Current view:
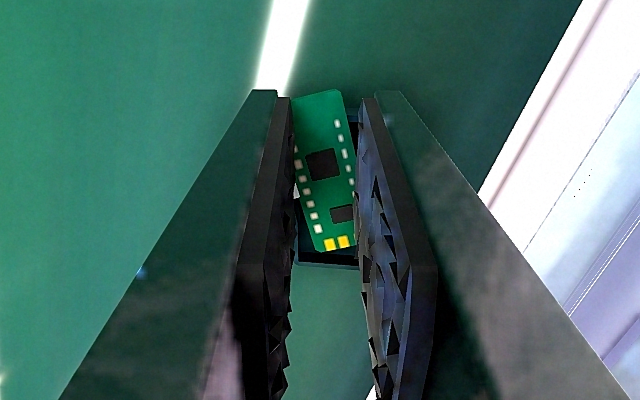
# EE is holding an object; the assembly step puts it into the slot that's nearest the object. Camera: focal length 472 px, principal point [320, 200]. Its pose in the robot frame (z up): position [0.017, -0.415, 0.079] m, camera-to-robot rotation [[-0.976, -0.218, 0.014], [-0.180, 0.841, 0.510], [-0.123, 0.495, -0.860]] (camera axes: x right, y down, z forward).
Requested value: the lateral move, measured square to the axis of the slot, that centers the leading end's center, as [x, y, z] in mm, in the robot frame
[-1.6, 7.8, 0.0]
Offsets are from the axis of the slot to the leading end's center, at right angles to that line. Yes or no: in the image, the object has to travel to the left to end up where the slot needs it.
No
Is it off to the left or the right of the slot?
left
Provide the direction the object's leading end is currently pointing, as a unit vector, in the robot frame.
[0.13, 0.02, -0.99]
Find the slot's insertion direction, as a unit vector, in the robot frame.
[0.00, 0.00, -1.00]
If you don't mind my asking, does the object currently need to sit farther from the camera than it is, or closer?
farther
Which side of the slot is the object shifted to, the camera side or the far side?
The camera side, 8 mm.
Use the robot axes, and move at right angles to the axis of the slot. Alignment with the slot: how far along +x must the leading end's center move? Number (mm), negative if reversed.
-2
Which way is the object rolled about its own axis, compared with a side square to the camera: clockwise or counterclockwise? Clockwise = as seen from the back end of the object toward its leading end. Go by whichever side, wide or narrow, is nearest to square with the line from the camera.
counterclockwise
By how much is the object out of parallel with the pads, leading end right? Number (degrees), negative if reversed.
0
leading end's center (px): [327, 176]
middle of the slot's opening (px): [331, 198]
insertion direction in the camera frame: [0.12, -0.49, 0.86]
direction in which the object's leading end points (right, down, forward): [-0.01, -0.50, 0.86]
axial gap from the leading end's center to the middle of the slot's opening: 7 mm
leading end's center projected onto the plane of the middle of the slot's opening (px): [331, 159]
